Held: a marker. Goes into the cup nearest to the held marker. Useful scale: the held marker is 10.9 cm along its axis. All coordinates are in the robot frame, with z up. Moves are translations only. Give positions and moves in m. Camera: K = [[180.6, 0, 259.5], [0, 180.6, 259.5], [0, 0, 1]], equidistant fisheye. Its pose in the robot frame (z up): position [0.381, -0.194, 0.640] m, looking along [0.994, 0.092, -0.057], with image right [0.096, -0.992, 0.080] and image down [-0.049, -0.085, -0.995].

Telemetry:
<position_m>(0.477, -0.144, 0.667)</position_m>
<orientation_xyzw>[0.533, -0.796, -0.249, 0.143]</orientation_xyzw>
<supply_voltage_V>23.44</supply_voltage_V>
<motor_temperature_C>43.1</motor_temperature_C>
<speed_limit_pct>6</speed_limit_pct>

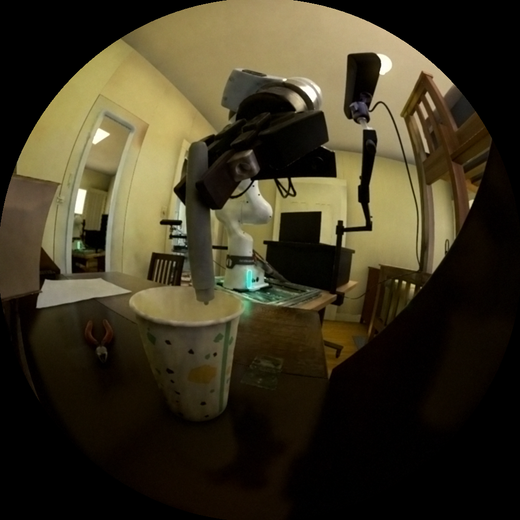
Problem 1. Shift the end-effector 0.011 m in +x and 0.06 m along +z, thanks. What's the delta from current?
(0.011, 0.000, 0.060)
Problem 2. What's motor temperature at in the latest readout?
43.1 C
